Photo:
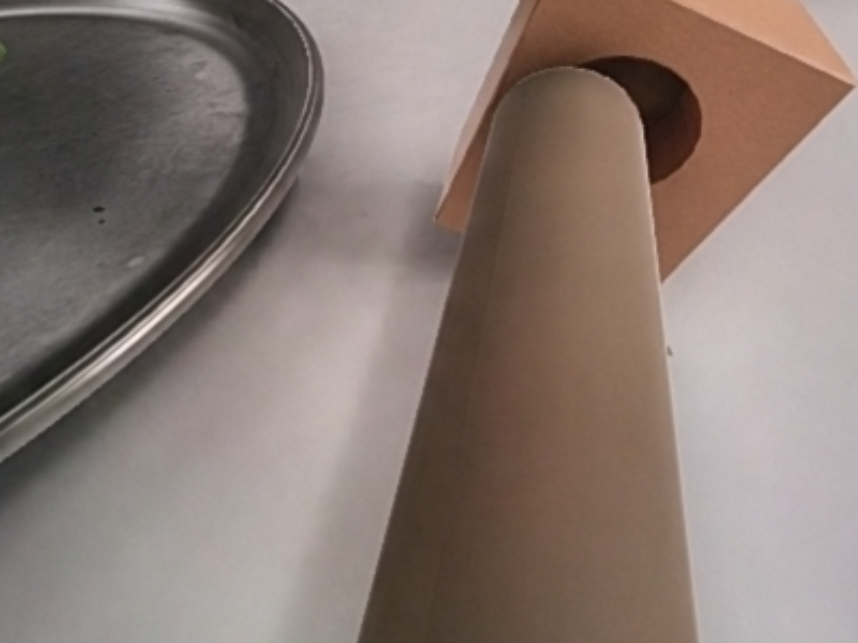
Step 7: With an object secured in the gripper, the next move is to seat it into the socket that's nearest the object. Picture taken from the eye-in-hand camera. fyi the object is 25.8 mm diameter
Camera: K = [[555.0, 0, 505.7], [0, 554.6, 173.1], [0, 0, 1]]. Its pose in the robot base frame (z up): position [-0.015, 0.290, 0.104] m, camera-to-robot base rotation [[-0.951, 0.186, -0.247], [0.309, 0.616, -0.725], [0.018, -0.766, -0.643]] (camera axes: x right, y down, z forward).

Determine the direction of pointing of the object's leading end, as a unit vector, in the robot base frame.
[-0.43, -0.90, -0.01]
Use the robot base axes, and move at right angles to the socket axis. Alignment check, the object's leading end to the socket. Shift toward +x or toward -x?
-x
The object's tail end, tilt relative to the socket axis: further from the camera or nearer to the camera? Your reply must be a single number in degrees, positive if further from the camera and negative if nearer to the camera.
-1
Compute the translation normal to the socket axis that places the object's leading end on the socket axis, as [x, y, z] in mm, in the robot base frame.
[-7.9, 3.6, -0.4]
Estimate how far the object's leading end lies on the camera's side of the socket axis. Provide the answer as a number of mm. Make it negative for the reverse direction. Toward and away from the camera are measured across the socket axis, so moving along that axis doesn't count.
1
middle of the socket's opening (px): (615, 130)
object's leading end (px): (566, 126)
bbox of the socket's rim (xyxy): [532, 55, 702, 192]
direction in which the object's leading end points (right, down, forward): [0.13, -0.63, 0.77]
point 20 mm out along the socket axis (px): (620, 207)
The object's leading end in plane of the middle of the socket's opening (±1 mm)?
yes
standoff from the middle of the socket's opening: 0 mm
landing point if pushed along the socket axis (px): (566, 124)
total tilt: 1°
